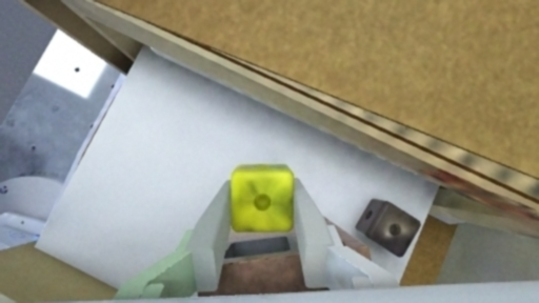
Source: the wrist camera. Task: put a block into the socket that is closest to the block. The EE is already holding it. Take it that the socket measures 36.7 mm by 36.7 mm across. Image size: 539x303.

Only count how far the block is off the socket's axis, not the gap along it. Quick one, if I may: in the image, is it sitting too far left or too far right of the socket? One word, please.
right
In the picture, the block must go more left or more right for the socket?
More left
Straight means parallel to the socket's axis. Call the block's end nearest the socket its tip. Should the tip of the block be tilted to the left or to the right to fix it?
The tip should be tilted to the right.
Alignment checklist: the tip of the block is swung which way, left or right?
left
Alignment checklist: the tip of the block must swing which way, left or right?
right
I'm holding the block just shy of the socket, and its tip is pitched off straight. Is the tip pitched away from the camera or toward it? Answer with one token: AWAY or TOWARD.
AWAY
